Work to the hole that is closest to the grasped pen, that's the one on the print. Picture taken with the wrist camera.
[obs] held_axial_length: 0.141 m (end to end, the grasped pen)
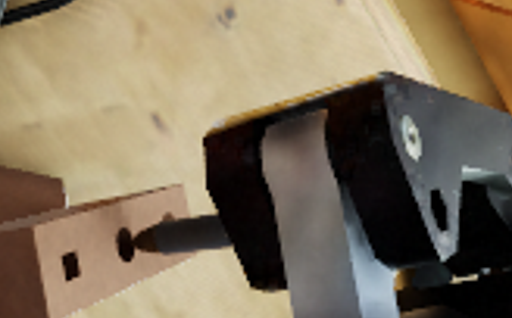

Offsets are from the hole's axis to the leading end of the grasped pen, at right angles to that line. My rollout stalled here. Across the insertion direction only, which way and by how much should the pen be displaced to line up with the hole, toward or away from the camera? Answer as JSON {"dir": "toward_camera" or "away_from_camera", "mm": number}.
{"dir": "toward_camera", "mm": 3.5}

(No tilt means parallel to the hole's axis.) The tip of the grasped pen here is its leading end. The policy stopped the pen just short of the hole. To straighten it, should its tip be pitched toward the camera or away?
Its tip should be pitched toward the camera.

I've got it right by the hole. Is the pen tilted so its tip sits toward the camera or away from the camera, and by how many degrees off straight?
Tip away from the camera, 14.1°

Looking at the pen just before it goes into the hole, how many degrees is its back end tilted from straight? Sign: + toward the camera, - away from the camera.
+14.1°
